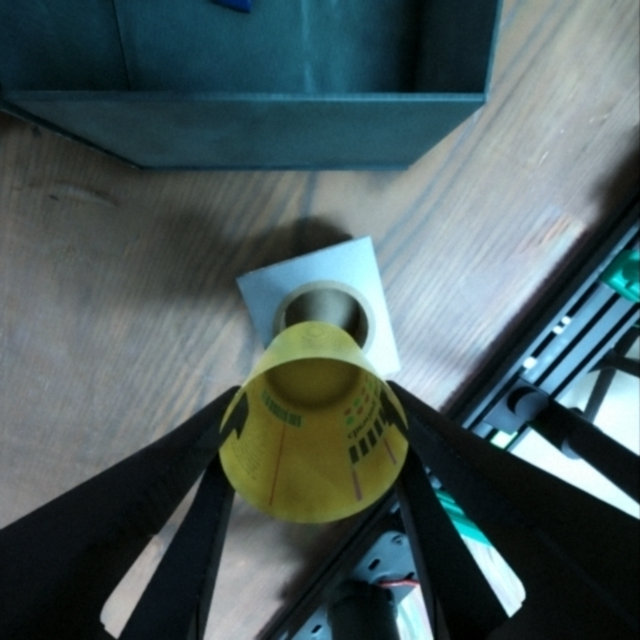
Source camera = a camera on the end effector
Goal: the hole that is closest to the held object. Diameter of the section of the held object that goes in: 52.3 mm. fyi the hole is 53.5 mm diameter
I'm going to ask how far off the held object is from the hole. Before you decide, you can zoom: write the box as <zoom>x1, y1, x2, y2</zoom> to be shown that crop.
<zoom>130, 210, 460, 540</zoom>
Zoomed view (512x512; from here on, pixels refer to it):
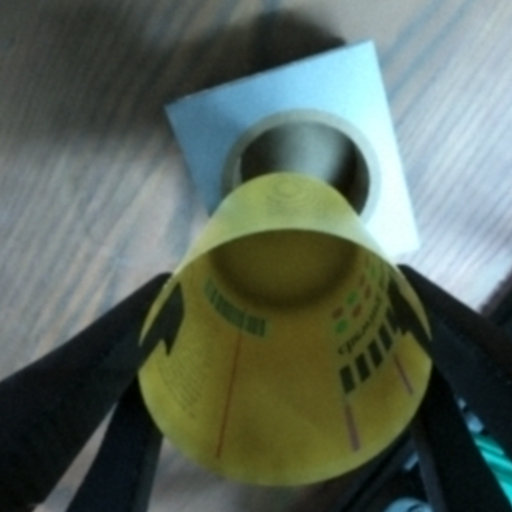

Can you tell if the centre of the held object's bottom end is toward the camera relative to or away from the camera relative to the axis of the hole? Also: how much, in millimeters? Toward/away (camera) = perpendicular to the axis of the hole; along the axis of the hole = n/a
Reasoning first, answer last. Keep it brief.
Leading end at (284, 241), hole at (301, 187)
Gap along the axis ≈ 19.6 mm
Pushed straight in, it lands at (283, 218)
Its miss has a component of 30.1 px away from the camera
Scale that way ≈ 2.38 px/mm
Offset = 30.1 / 2.38 = 12.6 mm
Final answer: away, 12.6 mm

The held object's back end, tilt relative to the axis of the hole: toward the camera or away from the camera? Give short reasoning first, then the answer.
If it were straight, the held object would be seen about 27° from end-on
It's seen about 20° from end-on
Its back end leans 27 - 20 = 7° toward the camera, so its leading end points away from the camera
Final answer: toward
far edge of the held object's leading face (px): (288, 304)
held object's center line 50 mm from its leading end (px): (285, 323)
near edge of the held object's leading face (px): (278, 173)
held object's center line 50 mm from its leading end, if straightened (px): (284, 346)
